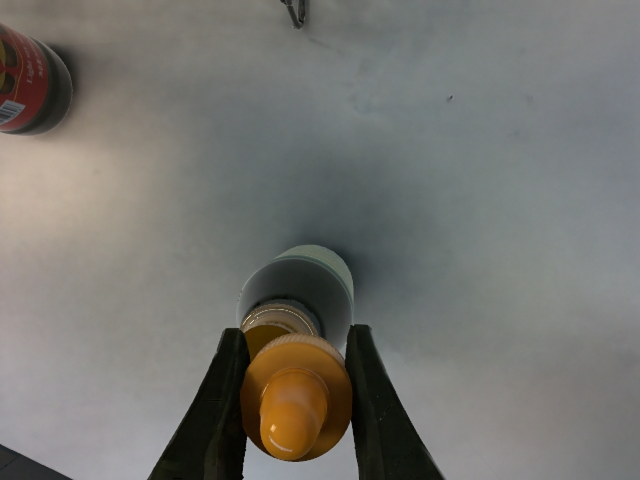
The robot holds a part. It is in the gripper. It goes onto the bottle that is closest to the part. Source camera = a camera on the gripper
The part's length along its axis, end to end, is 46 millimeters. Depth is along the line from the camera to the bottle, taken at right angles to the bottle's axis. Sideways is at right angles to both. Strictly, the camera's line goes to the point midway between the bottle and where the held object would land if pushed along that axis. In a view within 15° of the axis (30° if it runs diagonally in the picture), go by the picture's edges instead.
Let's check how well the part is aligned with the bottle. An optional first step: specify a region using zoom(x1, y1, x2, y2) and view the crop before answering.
zoom(170, 200, 450, 480)
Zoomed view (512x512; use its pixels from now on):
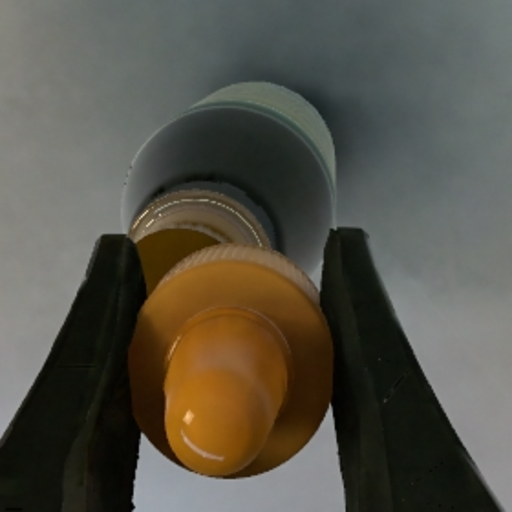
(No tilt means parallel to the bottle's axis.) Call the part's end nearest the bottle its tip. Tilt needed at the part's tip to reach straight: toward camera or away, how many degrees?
Toward, 10°
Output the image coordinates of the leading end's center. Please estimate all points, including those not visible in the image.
[236, 339]
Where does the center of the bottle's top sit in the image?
[179, 296]
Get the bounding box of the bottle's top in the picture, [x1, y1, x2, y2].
[111, 228, 248, 364]
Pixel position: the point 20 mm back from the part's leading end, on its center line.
[228, 371]
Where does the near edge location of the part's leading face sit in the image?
[274, 250]
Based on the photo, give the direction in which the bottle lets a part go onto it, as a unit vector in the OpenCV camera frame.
[0.07, -0.07, 1.00]
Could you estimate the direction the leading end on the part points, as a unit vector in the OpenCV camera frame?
[0.01, 0.10, 0.99]
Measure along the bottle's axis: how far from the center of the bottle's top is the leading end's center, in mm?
14.4 mm
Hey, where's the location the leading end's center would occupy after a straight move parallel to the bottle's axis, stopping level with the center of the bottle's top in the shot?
[245, 308]
